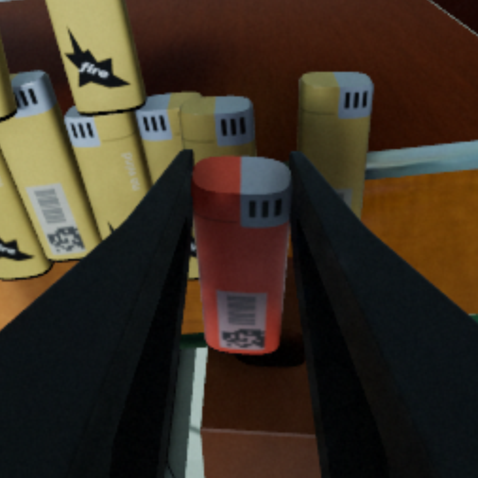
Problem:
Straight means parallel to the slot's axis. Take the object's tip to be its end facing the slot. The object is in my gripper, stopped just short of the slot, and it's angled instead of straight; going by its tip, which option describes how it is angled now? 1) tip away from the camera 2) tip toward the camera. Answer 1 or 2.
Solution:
1
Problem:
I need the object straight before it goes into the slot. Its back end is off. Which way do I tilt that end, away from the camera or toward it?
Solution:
Away from the camera.
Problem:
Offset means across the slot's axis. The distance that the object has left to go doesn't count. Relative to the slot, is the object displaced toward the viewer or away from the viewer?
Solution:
Toward the viewer
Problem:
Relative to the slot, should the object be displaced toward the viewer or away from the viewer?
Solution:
Away from the viewer
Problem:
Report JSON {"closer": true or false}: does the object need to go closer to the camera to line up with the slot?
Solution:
{"closer": false}
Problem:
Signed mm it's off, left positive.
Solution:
9.3 mm
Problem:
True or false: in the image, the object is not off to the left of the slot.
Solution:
False
